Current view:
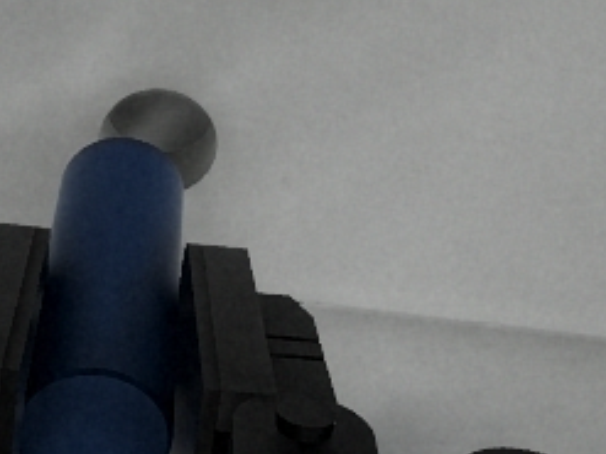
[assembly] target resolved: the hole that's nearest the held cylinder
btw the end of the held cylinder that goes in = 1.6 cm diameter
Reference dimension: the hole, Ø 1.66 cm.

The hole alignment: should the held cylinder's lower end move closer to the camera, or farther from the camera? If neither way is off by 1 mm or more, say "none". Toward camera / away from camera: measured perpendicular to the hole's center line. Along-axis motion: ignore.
Farther
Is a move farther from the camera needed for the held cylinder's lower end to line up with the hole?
Yes
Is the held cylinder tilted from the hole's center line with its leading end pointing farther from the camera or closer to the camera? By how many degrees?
Closer, 1°
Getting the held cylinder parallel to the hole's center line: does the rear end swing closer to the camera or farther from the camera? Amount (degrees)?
Closer, 1°
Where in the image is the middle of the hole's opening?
(157,143)
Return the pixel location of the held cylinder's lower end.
(122,190)
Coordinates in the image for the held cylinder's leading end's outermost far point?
(117,242)
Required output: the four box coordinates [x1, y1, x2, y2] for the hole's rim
[99, 90, 215, 195]
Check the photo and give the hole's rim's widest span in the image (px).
117 px
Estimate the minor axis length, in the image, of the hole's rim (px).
104 px
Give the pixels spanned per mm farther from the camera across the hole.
6.2
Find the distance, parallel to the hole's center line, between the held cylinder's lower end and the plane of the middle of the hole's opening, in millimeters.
20.9 mm
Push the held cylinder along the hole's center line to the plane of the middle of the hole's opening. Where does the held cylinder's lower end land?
(130,120)
